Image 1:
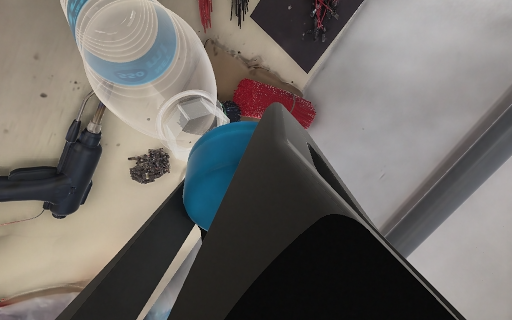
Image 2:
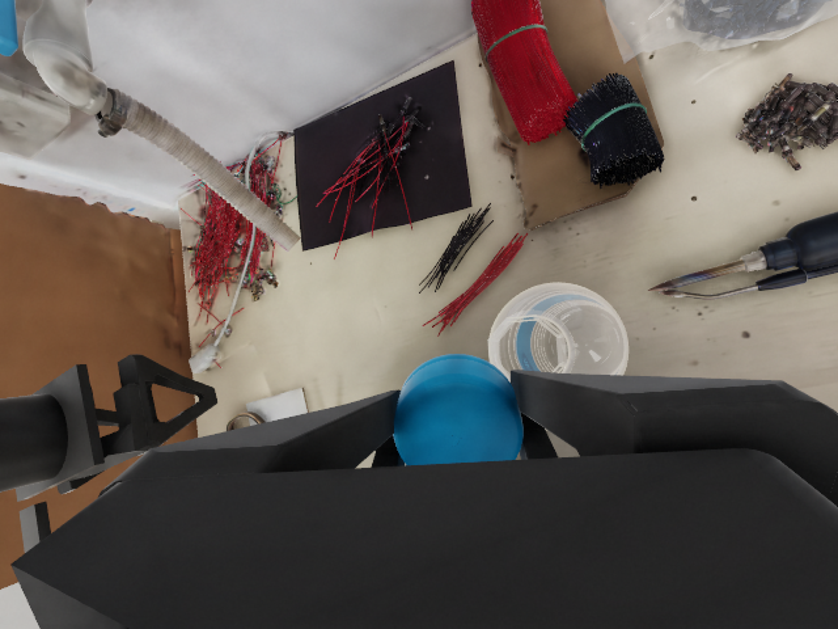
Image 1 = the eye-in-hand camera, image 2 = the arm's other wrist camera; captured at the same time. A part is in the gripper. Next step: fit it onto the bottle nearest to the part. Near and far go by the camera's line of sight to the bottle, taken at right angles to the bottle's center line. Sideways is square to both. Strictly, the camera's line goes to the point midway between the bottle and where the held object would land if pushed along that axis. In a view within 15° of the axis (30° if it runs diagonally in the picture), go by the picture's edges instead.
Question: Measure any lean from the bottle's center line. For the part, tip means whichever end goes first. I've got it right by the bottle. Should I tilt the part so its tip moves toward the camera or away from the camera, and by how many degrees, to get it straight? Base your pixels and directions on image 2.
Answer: Tip toward the camera, 14°

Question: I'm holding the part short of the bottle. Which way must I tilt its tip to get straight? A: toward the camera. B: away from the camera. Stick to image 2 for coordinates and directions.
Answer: A

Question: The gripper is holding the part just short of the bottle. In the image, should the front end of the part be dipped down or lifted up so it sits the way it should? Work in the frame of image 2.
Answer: down

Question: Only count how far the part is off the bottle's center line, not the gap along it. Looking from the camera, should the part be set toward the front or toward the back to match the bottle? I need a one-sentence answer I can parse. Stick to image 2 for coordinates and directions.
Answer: It should be set toward the front.

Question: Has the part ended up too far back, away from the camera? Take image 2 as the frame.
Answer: Yes

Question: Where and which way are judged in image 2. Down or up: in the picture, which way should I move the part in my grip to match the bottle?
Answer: up

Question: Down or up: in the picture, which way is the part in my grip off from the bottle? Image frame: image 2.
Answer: down

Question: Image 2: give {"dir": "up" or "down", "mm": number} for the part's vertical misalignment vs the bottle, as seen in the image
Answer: {"dir": "down", "mm": 10}
